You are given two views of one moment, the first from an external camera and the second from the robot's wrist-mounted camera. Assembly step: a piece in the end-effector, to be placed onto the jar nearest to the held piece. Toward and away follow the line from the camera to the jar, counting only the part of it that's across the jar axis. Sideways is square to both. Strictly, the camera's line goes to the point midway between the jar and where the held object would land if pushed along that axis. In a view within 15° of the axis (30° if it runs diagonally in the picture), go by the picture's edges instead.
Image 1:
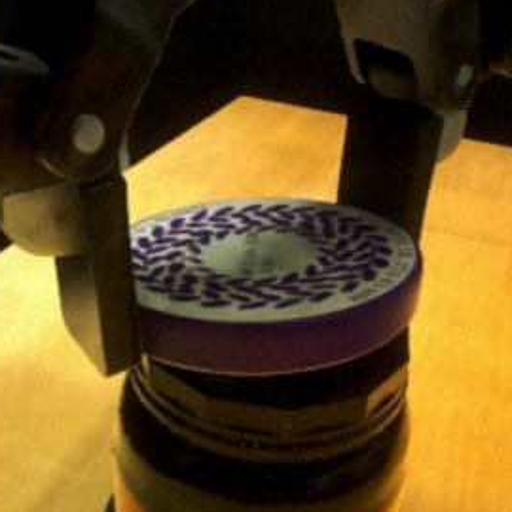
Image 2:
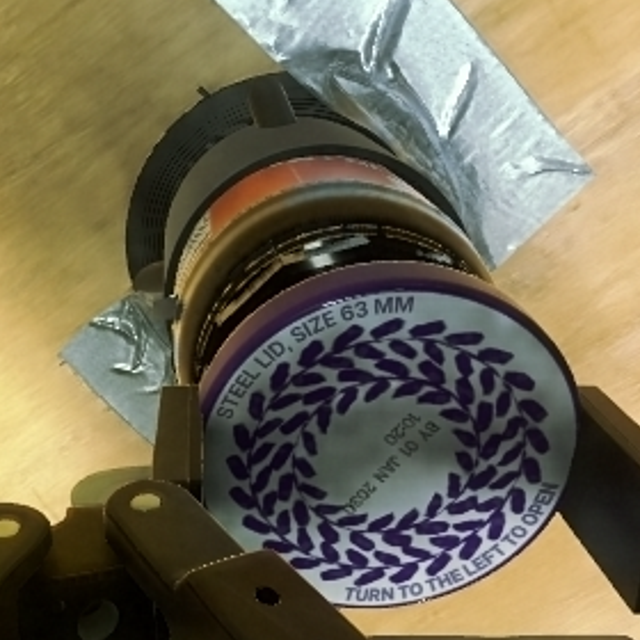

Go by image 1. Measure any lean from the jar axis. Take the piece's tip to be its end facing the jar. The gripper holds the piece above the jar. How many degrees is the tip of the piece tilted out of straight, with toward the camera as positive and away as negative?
+5°
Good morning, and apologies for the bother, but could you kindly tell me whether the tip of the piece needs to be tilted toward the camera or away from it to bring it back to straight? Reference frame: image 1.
Away
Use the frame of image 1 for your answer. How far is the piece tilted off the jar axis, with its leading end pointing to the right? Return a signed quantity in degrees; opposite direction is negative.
6
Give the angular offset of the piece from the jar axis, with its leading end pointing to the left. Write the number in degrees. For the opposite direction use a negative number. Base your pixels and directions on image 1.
-6
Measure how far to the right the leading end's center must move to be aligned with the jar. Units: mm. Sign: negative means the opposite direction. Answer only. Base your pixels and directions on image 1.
3.3
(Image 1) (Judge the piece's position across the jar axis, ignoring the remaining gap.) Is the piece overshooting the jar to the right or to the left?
left
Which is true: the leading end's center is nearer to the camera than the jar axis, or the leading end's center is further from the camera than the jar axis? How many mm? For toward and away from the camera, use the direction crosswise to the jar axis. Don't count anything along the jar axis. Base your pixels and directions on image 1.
1.2 mm further
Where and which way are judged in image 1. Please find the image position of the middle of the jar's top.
(273, 317)
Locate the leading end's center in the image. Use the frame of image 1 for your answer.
(260, 291)
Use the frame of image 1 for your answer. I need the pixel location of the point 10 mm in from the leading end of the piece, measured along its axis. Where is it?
(259, 247)
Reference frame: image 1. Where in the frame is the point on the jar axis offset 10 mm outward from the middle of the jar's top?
(277, 277)
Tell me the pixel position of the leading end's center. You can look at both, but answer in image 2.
(375, 430)
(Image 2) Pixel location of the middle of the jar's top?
(361, 403)
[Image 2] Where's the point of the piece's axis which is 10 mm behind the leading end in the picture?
(387, 463)
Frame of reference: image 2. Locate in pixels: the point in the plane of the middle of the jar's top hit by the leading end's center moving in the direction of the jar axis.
(370, 418)
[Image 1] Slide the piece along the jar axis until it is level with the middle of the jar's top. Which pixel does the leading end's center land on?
(258, 312)
